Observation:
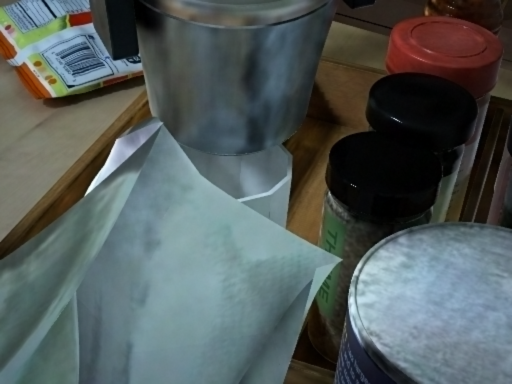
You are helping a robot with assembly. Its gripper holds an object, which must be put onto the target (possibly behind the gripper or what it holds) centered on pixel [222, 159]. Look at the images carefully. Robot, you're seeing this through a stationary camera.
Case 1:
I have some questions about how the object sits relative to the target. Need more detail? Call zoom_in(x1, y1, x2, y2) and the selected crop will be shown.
zoom_in(90, 0, 400, 310)
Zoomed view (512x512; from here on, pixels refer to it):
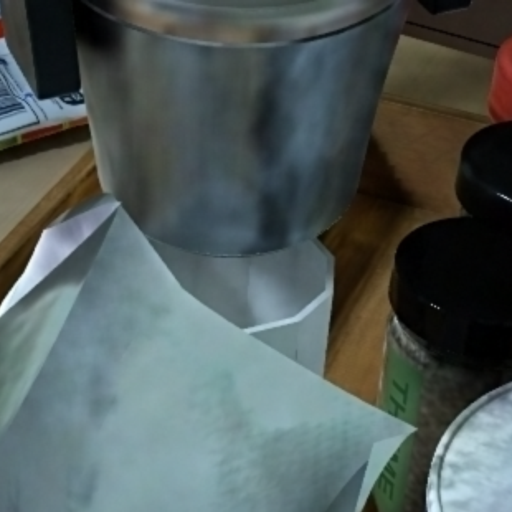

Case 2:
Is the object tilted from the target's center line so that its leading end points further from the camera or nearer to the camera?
further

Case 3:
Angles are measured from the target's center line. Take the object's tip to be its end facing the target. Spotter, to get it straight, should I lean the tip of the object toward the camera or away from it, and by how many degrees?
Toward the camera, 11.3°

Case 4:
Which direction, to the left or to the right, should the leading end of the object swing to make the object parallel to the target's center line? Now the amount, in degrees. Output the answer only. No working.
left, 1.6°

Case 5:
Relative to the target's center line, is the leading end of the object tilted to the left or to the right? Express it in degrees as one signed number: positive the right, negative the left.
1.6

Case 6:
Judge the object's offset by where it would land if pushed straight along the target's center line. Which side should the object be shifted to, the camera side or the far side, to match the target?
The camera side, 15.1 mm.

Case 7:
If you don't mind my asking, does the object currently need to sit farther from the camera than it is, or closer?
closer

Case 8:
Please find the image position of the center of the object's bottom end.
[229, 166]

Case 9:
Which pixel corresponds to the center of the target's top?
[219, 264]

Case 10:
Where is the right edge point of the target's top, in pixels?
[336, 272]

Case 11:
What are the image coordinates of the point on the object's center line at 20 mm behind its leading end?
[231, 81]

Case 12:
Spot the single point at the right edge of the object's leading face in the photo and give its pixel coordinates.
[360, 173]

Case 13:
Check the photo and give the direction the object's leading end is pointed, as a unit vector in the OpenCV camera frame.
[-0.04, 0.68, 0.73]

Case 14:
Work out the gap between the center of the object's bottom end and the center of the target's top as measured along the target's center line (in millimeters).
11.6 mm

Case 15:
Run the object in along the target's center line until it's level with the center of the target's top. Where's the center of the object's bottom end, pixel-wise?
[225, 219]

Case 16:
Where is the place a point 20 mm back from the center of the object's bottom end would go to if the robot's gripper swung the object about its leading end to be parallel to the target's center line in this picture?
[235, 69]

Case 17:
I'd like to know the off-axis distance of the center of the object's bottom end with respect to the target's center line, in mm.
15.1 mm
